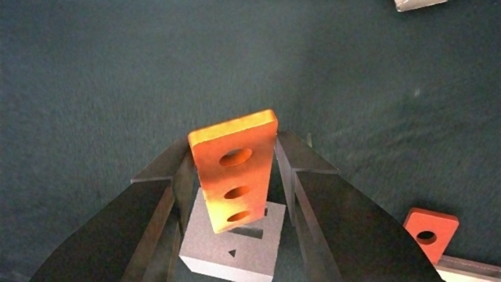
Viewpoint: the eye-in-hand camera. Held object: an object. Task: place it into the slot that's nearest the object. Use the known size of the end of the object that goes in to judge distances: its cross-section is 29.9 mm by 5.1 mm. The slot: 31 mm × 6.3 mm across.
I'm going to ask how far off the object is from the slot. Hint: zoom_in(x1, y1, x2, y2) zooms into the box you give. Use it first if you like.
zoom_in(150, 120, 280, 250)
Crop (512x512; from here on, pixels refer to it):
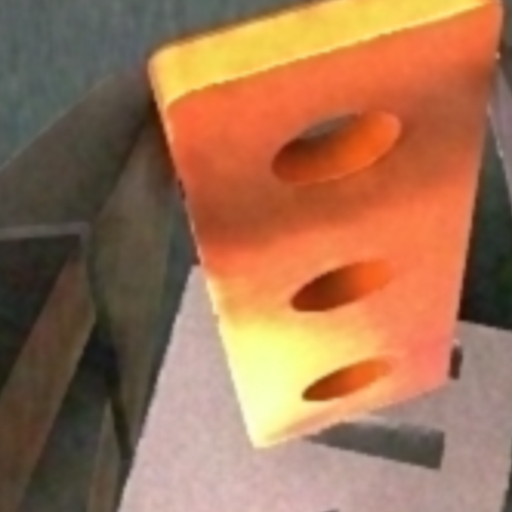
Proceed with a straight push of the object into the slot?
Not yet. Twist the object 32 degrees clockwise, as seen from its back end. Then slide it straight in.
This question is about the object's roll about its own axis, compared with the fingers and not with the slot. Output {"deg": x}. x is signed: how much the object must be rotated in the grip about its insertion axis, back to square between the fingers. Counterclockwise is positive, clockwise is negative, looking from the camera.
{"deg": -17}
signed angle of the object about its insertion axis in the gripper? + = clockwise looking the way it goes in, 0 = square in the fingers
-17°
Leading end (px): (346, 401)
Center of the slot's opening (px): (346, 429)
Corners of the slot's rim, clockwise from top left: (256, 390), (447, 431), (439, 470), (246, 428)
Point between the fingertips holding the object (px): (331, 67)
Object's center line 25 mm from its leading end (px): (344, 347)
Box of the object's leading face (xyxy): [246, 353, 445, 451]
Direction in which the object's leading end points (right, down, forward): [-0.02, 0.48, 0.88]
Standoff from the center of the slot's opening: 17 mm
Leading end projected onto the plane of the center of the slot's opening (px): (349, 431)
